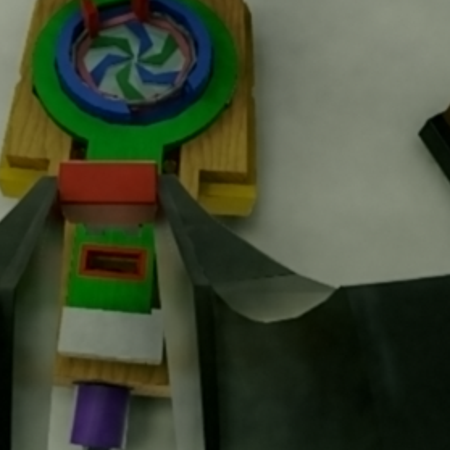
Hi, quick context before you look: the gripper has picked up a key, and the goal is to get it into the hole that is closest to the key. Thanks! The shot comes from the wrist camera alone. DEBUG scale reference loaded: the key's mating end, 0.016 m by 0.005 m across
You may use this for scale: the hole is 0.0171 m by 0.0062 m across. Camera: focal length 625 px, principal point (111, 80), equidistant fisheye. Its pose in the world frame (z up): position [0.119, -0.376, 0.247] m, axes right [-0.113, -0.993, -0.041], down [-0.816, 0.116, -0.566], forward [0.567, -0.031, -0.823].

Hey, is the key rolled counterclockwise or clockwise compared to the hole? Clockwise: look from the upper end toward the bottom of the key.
Counterclockwise
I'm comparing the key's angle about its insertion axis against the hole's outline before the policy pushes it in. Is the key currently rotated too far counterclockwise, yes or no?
Yes.
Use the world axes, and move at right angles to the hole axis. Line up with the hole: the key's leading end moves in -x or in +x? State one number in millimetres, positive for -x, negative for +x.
0.2
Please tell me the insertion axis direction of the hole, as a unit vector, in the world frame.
[0.00, 0.00, -1.00]
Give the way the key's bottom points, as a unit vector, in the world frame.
[0.16, -0.01, -0.99]
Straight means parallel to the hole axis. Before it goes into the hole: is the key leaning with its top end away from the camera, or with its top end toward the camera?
toward
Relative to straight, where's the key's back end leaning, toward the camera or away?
It's leaning toward the camera.
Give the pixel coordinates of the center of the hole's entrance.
(112, 262)
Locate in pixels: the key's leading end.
(114, 230)
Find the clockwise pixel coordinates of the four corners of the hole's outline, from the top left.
(88, 250), (139, 255), (138, 273), (86, 269)
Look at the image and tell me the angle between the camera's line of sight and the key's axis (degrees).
12
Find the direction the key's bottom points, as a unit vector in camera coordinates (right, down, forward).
[0.03, 0.43, 0.90]
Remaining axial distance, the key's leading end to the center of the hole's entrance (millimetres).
29.2 mm
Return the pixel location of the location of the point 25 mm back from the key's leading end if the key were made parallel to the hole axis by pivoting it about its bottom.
(111, 196)
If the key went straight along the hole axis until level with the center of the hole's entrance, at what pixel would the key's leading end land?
(117, 261)
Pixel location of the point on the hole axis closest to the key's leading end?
(109, 232)
